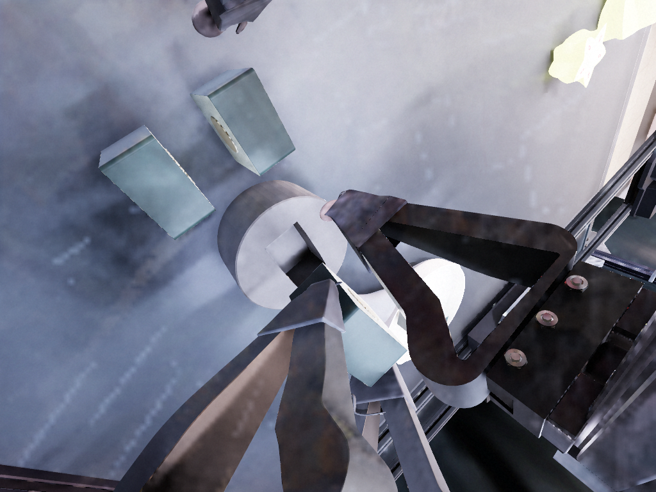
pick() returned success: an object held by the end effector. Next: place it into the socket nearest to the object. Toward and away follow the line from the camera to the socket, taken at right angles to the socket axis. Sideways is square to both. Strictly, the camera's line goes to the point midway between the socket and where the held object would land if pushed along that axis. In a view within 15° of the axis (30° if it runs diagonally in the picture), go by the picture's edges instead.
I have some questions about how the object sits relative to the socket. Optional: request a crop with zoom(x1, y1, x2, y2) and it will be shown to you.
zoom(200, 160, 420, 380)
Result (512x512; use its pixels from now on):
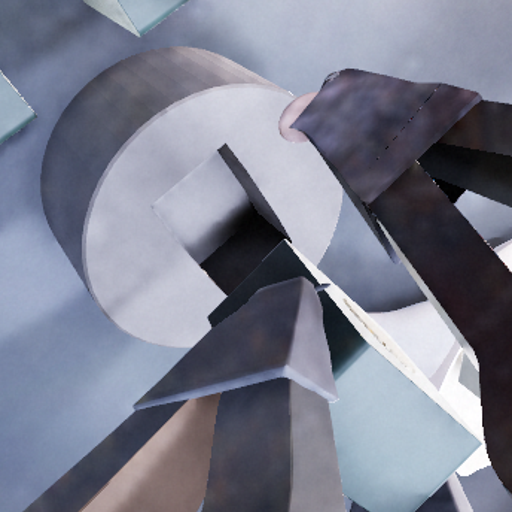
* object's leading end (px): (302, 323)
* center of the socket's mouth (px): (227, 225)
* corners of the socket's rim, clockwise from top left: (148, 207), (227, 141), (294, 241), (228, 300)
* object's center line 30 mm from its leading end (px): (365, 417)
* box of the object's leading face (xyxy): [205, 235, 387, 400]
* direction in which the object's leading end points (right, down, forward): [-0.35, -0.36, 0.86]
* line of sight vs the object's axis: 38.5°
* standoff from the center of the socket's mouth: 37.2 mm
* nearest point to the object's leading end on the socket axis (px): (313, 305)
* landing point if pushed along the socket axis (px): (218, 240)
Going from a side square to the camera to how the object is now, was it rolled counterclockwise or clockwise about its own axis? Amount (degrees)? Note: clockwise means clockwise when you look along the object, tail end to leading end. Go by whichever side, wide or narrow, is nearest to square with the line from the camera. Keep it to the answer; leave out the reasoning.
counterclockwise, 12.7°
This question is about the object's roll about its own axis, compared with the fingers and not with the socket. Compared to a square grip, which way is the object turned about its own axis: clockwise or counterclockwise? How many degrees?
counterclockwise, 7.6°
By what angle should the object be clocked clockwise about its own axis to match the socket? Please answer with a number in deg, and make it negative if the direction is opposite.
+10.0
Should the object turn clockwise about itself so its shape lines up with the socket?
yes
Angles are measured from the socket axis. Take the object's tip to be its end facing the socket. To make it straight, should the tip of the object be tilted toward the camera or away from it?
The tip should be tilted 12.3° toward the camera.
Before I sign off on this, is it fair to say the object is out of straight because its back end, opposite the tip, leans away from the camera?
No
